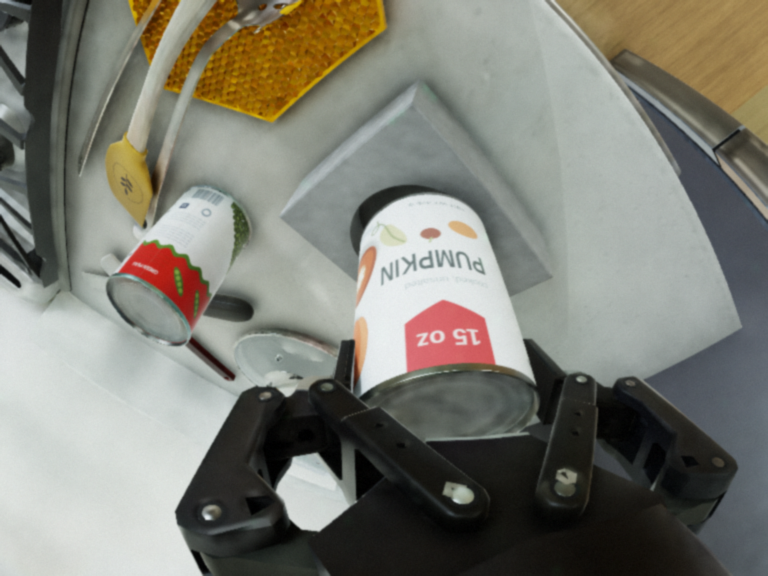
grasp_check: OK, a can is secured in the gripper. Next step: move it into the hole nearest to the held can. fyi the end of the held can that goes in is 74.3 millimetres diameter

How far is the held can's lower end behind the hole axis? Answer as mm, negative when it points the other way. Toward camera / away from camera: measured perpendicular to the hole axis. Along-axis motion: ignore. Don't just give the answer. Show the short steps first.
Leading end at [423, 247], hole at [412, 240]
Gap along the axis ≈ 10.8 mm
Pushed straight in, it lands at [425, 235]
Its miss has a component of 6.5 px toward the viewer
Scale that way ≈ 1.29 px/mm
Offset = 6.5 / 1.29 = 5.0 mm
Answer: -5.0

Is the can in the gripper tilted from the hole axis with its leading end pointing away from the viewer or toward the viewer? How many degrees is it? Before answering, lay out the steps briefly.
Leading end at [423, 247]
50 mm back along its center line: [432, 308]
If it were straight, that would be at [413, 311]
The difference has a component of 4.7 px toward the viewer
At about 1.35 px/mm, that's 4.7 / 1.35 = 3.5 mm
Its rear end leans asin(3.5 / 50) = 4° that way, so its leading end points away from the viewer
Answer: 4° away

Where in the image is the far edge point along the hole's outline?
[405, 285]

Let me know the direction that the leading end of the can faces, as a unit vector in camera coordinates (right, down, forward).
[-0.01, -0.68, 0.74]

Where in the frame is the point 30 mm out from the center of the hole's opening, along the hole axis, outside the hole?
[406, 273]

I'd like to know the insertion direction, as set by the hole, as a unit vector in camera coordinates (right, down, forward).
[0.17, -0.71, 0.69]
